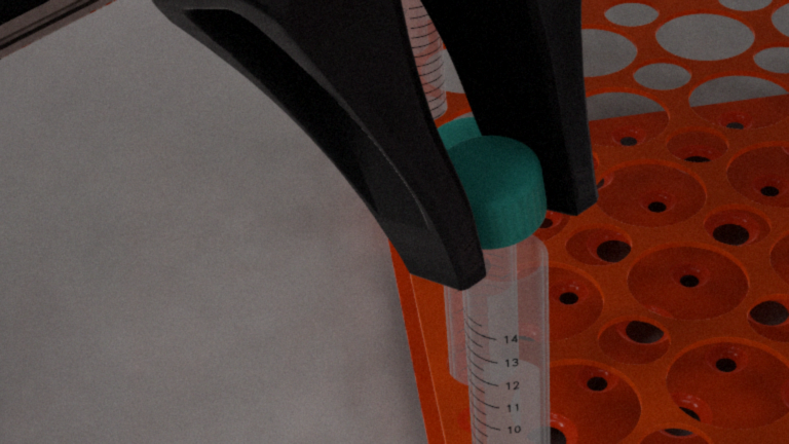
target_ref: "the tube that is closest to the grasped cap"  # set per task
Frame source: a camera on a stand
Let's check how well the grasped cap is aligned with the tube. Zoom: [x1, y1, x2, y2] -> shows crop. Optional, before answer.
[400, 110, 620, 330]
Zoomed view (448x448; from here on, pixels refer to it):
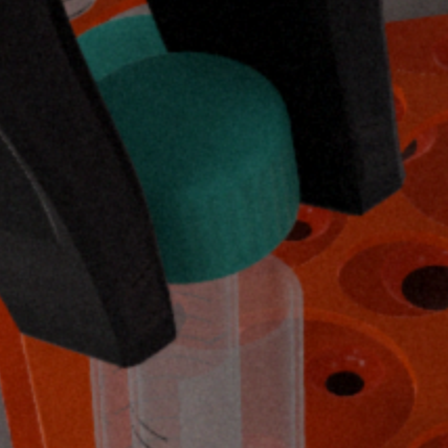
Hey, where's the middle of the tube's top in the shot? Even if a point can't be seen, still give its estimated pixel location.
(212, 296)
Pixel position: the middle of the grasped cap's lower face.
(185, 205)
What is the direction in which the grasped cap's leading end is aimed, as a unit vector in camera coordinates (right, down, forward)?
[0.12, 0.72, 0.68]
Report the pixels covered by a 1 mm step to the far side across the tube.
6.8
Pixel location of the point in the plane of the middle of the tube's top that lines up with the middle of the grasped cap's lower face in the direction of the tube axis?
(189, 288)
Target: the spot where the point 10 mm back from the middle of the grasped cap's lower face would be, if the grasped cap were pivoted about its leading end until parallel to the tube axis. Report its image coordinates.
(180, 118)
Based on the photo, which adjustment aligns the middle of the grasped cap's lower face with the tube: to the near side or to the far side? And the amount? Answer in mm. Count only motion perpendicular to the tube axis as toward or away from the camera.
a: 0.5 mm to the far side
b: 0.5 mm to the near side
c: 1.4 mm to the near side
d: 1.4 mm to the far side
c
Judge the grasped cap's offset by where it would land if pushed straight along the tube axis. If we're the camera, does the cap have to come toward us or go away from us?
toward us
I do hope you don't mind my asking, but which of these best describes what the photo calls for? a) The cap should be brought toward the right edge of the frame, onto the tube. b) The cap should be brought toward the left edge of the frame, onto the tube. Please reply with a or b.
a
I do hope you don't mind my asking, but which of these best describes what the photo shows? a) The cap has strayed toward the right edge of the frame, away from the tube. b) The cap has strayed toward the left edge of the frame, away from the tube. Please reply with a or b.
b
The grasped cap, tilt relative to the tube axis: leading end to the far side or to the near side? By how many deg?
far side, 5 deg
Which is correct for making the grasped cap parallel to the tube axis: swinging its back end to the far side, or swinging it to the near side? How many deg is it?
far side, 5 deg
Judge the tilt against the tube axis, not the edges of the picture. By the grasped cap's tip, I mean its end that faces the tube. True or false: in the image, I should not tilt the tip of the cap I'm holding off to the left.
False
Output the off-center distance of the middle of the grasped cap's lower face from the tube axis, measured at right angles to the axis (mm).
2.6 mm
